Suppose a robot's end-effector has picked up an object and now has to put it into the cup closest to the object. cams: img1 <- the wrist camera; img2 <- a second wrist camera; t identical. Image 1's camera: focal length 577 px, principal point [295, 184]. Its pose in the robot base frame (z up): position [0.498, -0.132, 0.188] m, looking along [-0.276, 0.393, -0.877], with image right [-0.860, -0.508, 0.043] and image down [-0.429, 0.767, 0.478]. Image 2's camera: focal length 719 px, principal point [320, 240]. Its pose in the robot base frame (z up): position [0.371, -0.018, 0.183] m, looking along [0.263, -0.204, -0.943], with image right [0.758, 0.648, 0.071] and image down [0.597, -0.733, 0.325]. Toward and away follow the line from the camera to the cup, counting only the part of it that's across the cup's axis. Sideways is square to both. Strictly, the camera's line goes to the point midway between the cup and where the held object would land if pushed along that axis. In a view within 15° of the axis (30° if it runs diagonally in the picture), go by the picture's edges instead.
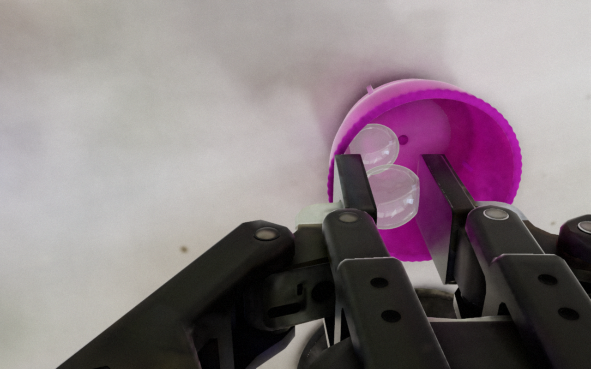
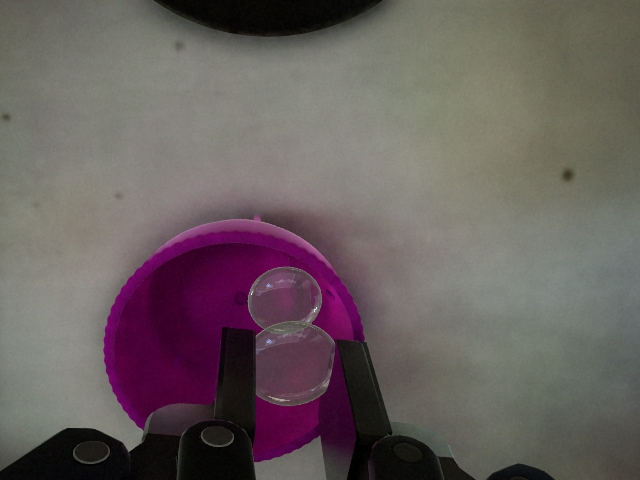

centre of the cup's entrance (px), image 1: [425, 183]
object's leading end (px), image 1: [385, 193]
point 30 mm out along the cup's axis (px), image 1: [452, 239]
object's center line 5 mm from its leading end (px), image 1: [388, 201]
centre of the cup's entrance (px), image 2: [235, 356]
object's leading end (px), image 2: [290, 358]
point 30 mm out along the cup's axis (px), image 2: [229, 431]
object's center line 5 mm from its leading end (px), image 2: [291, 370]
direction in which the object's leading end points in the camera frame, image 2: [-0.09, -0.38, 0.92]
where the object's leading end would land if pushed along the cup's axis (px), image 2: [290, 354]
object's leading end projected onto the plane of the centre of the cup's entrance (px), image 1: [384, 190]

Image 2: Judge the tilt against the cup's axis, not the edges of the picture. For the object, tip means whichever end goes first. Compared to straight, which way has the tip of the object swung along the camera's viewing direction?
Toward the camera

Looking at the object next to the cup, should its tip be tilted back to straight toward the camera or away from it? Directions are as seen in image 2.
Its tip should be tilted back away from the camera.

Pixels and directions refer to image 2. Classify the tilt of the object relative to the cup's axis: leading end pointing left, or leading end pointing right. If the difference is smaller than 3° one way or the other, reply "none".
none

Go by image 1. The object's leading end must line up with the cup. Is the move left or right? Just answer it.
right

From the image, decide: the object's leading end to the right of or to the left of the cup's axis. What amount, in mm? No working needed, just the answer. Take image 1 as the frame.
left, 12.0 mm
